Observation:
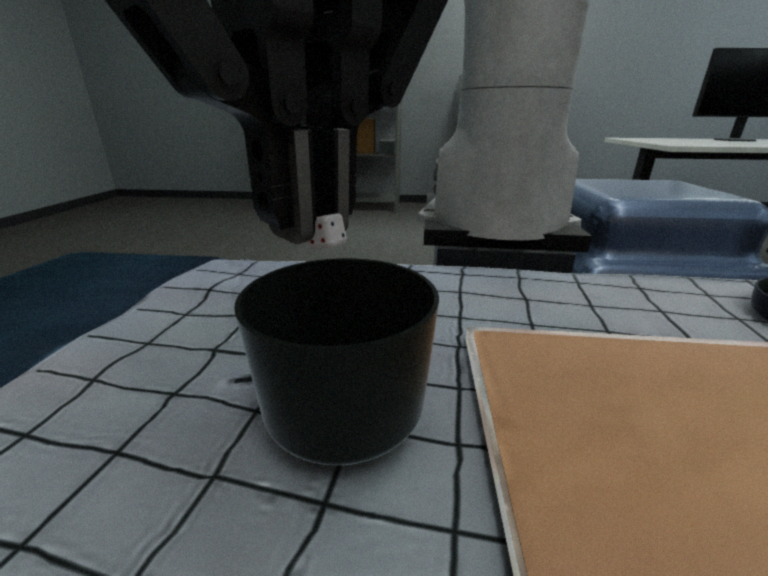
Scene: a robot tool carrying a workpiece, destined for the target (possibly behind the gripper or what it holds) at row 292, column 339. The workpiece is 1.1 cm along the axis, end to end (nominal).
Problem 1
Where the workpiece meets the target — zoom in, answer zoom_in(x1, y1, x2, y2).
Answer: zoom_in(140, 40, 520, 420)
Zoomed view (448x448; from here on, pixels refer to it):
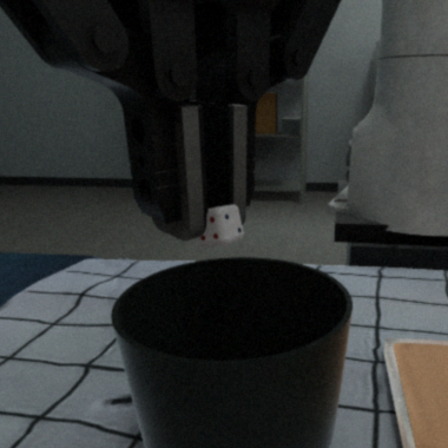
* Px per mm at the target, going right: 3.1
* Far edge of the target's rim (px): (232, 259)
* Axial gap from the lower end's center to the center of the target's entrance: 18 mm

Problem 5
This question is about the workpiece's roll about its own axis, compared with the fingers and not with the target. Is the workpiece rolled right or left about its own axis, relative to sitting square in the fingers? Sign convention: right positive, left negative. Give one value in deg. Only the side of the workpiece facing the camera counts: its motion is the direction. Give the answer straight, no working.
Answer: 16.6
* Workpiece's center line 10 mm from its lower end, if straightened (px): (220, 212)
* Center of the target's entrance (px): (235, 298)

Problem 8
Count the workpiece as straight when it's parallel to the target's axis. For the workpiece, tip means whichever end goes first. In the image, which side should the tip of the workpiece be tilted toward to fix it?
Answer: Left
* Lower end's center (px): (222, 243)
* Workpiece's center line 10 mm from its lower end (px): (215, 211)

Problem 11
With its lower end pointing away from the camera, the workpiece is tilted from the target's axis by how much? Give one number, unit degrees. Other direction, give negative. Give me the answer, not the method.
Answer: -12.4

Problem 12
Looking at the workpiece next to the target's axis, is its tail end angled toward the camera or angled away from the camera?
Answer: Away

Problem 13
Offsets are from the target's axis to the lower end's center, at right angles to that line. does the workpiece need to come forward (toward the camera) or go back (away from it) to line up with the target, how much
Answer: forward, 3 mm

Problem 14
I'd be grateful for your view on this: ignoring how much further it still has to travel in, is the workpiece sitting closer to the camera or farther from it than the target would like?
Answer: farther
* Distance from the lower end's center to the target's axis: 4 mm
